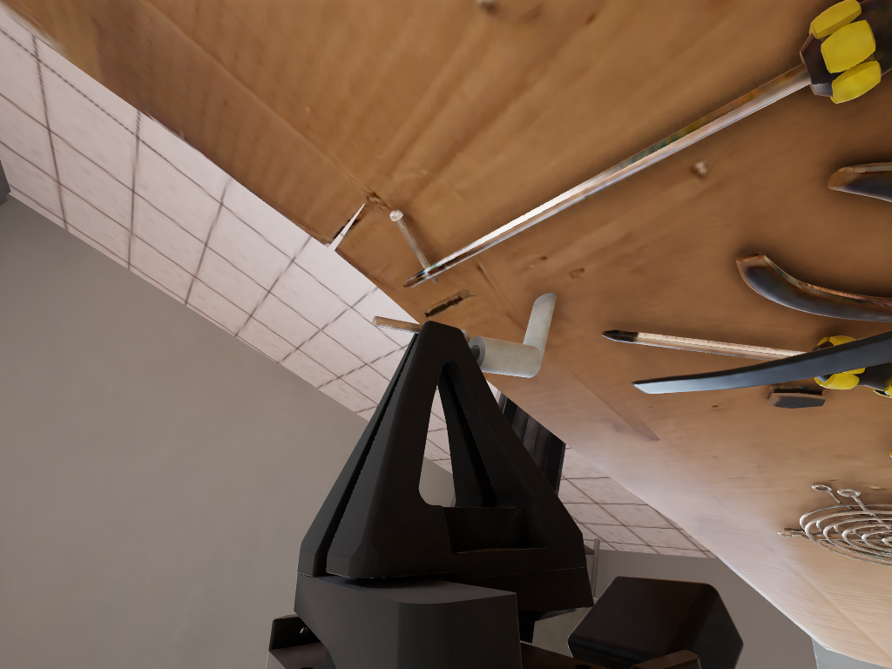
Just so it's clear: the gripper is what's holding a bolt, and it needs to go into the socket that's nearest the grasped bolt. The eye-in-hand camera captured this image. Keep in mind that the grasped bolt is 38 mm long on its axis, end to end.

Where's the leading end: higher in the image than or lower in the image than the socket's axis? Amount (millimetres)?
Higher, 5.0 mm
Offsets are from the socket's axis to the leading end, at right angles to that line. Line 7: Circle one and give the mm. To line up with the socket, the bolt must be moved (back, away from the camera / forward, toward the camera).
Forward, toward the camera, 2.8 mm
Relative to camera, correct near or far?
Near
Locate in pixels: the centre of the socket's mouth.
x=474, y=353
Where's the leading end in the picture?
x=468, y=338
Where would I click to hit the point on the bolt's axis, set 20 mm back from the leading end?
x=421, y=329
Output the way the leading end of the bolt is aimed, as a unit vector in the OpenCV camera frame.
[0.84, 0.15, 0.52]
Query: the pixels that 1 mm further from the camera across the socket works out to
1.6
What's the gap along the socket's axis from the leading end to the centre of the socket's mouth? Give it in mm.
1.9 mm
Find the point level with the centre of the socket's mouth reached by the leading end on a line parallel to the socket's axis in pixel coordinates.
x=472, y=338
